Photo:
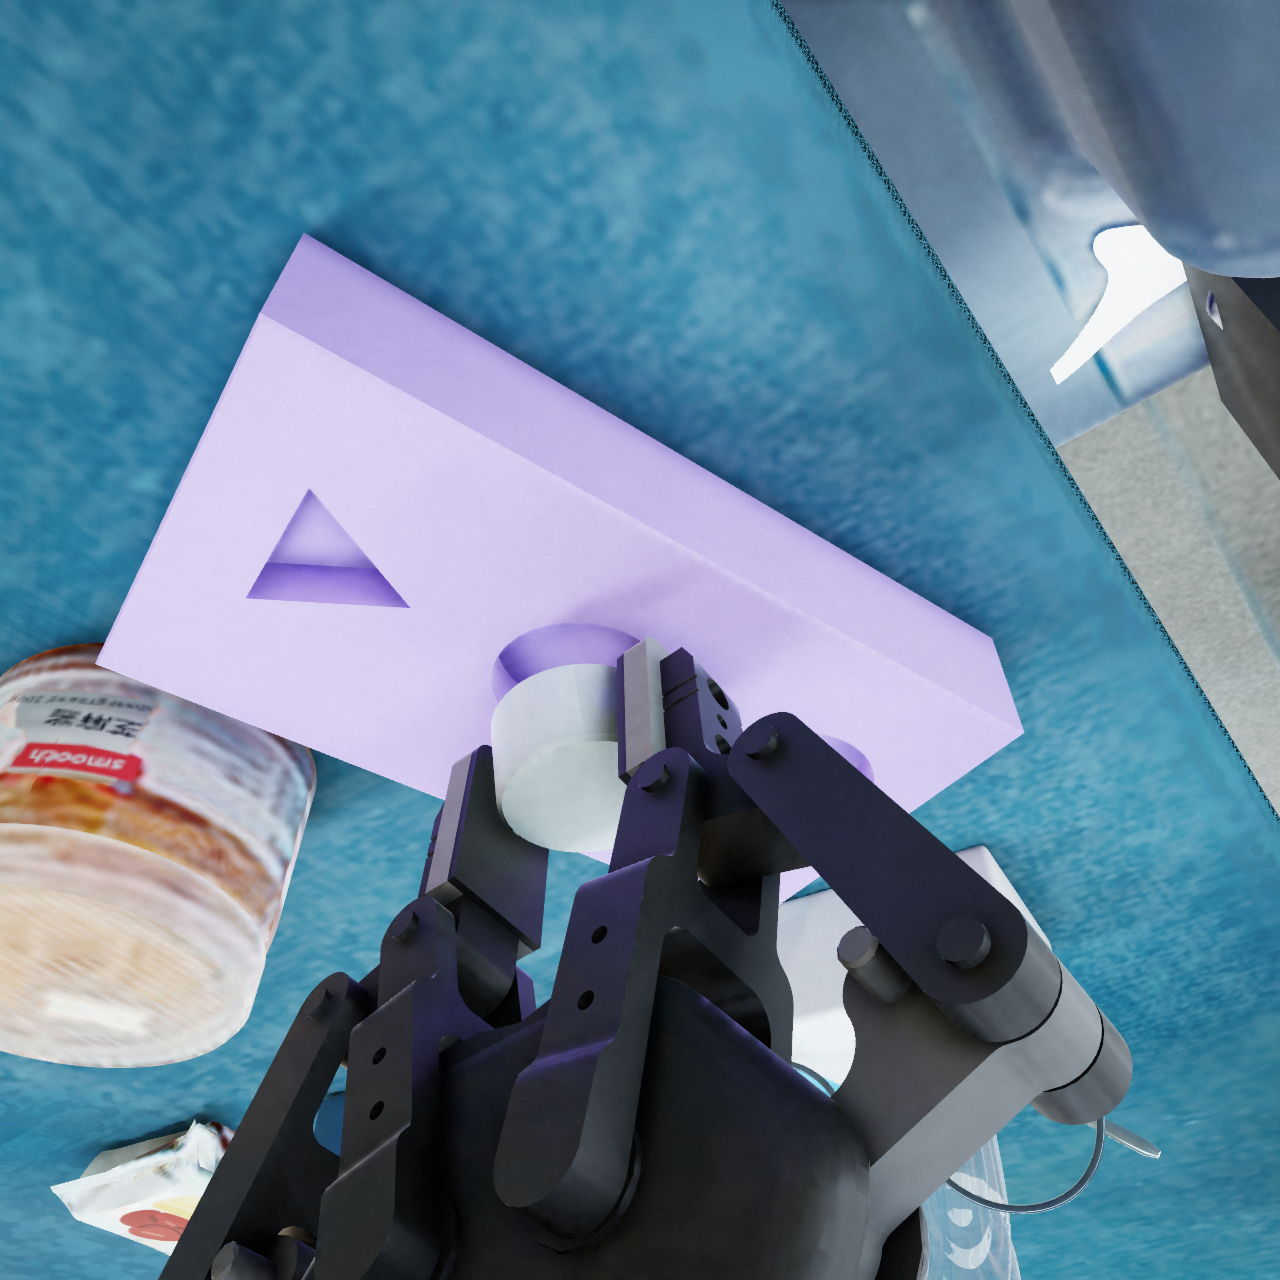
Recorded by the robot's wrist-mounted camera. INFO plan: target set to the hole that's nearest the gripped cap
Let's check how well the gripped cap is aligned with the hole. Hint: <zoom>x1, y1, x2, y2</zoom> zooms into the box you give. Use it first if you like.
<zoom>420, 480, 770, 830</zoom>
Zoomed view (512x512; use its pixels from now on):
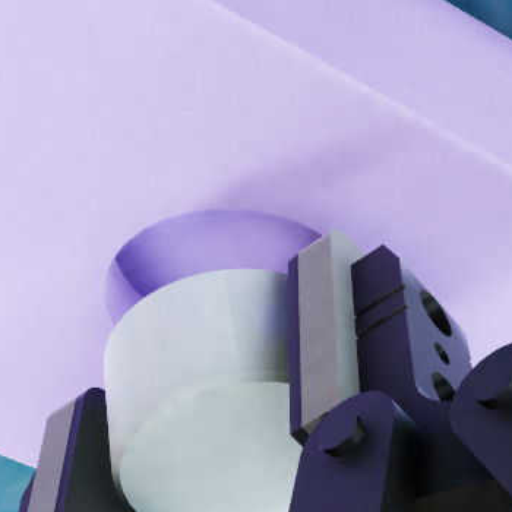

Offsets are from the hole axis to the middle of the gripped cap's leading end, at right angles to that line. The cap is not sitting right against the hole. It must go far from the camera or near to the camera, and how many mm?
Far from the camera, by 4.1 mm.

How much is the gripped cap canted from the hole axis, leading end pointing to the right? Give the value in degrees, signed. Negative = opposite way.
-9

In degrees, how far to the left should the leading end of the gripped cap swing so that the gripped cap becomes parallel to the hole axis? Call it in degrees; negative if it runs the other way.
-9

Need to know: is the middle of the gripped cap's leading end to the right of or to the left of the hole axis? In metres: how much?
right, 0.0002 m

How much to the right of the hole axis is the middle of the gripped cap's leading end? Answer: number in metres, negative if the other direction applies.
0.0002
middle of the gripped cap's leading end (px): [234, 359]
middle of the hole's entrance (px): [235, 302]
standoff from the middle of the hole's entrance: 0.0143 m
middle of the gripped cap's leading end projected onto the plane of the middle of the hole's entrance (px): [238, 282]
